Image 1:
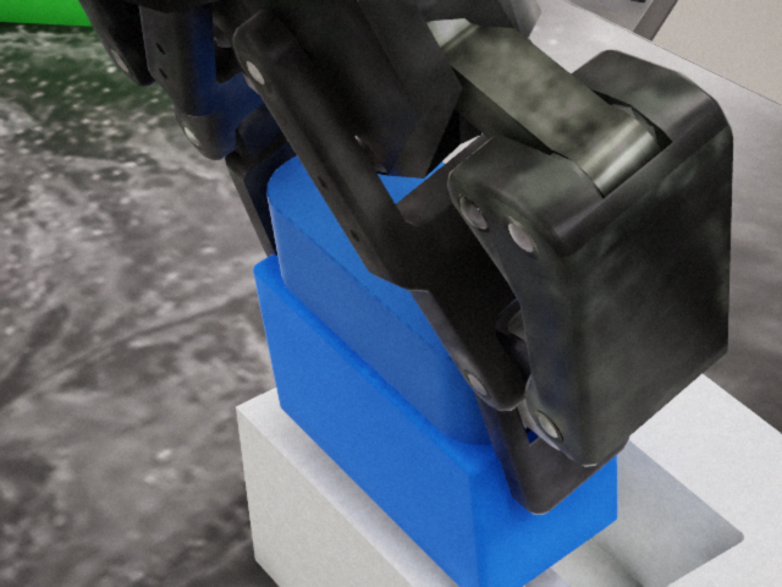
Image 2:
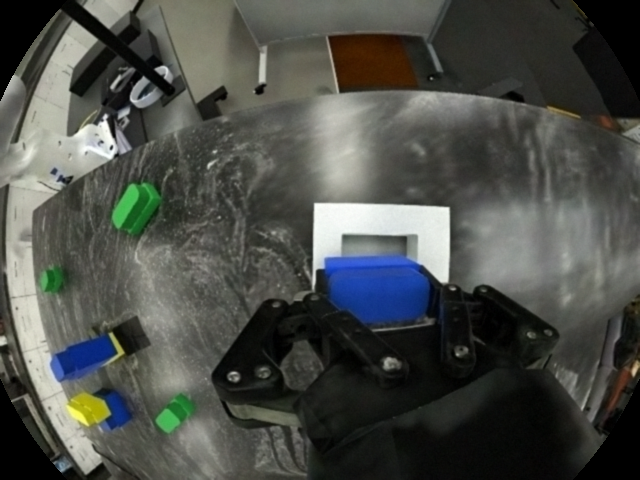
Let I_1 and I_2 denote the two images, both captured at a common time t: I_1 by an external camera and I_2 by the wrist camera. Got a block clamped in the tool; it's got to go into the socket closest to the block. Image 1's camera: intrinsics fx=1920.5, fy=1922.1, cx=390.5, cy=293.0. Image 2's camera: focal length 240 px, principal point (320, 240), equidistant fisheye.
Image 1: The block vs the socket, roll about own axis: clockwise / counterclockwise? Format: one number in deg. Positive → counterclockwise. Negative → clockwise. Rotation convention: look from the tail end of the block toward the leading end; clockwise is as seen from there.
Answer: +2.0

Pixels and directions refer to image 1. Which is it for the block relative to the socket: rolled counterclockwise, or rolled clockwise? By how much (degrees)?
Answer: counterclockwise, 2.0 degrees

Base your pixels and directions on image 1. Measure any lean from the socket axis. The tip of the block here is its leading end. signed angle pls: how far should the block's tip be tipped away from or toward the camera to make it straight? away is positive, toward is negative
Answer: -8.0°

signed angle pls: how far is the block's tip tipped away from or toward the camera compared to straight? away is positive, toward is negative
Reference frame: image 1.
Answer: +8.0°

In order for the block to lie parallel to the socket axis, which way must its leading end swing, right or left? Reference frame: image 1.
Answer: left

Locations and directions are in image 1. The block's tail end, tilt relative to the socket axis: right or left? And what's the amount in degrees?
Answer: left, 2.1 degrees

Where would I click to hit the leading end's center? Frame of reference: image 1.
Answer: (442, 459)

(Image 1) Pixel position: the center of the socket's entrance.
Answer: (563, 477)

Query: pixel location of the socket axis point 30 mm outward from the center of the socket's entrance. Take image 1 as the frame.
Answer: (565, 353)

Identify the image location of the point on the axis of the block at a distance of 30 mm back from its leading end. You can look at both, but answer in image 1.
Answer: (431, 350)

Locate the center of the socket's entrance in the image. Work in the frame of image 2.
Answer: (380, 253)

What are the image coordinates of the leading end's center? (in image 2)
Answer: (364, 275)

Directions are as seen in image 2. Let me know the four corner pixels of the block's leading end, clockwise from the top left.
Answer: (324, 257), (402, 255), (400, 292), (324, 295)

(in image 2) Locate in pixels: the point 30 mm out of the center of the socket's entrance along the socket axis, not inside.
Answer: (387, 254)

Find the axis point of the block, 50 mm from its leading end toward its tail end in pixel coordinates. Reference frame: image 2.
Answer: (378, 295)

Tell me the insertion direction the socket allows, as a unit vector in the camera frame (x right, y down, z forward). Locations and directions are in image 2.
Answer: [0.09, 0.02, 1.00]

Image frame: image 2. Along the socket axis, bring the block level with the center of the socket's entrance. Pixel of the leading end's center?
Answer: (363, 274)

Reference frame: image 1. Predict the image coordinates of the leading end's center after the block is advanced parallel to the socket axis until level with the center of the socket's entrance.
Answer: (443, 478)

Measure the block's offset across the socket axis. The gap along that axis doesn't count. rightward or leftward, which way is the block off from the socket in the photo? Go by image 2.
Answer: leftward

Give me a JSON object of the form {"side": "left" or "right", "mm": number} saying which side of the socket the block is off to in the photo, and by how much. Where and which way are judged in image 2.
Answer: {"side": "left", "mm": 13.8}
